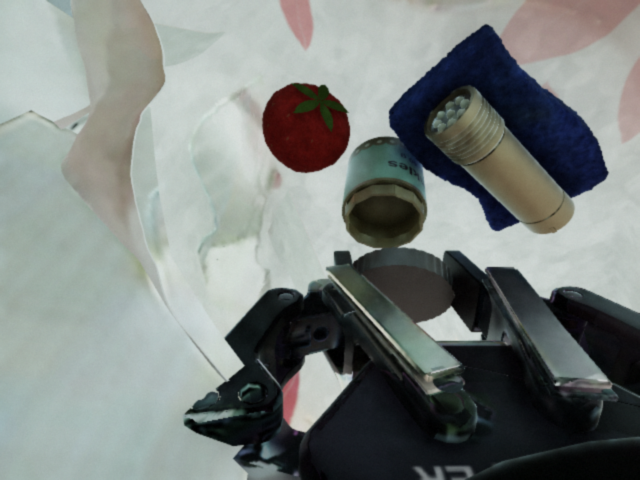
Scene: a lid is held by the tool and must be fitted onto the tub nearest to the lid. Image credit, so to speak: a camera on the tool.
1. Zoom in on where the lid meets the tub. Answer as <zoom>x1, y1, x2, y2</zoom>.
<zoom>300, 160, 480, 340</zoom>
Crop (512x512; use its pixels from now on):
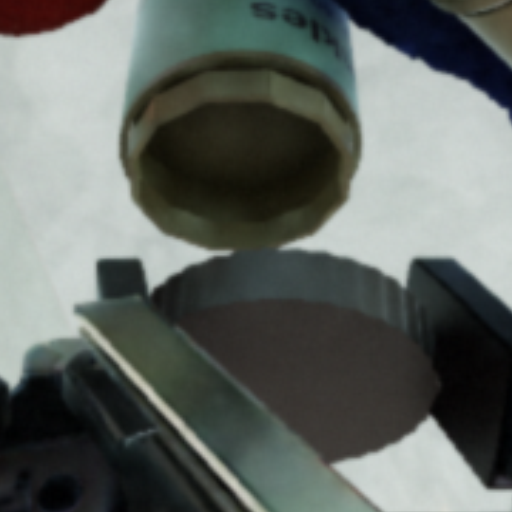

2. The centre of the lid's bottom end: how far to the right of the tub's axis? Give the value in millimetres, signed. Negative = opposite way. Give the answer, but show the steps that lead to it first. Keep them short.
Leading end at (278, 342), tub at (237, 180)
Gap along the axis ≈ 34.9 mm
Pushed straight on, it lands at (275, 193)
Its miss has a component of 37.2 px right
Scale that way ≈ 5.35 px/mm
Offset = 37.2 / 5.35 = 7.0 mm
Answer: +7.0

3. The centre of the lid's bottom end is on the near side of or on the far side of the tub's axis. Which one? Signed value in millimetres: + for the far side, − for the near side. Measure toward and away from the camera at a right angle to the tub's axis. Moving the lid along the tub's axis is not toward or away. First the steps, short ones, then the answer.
Leading end at (278, 342), tub at (237, 180)
Gap along the axis ≈ 34.9 mm
Pushed straight on, it lands at (275, 193)
Its miss has a component of 12.9 px to the far side
Scale that way ≈ 3.69 px/mm
Offset = 12.9 / 3.69 = 3.5 mm
Answer: +3.5

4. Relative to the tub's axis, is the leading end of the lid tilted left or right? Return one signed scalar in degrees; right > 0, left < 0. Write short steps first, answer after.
Leading end at (278, 342)
10 mm back along its center line: (279, 393)
If it were straight, that would be at (279, 393)
The difference has a component of 0.7 px left
At about 6.37 px/mm, that's 0.7 / 6.37 = 0.1 mm
Its back end leans asin(0.1 / 10) = 1° that way, so its leading end points right
Answer: +1
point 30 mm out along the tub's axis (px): (236, 305)
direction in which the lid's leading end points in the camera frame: [0.14, -0.74, 0.66]
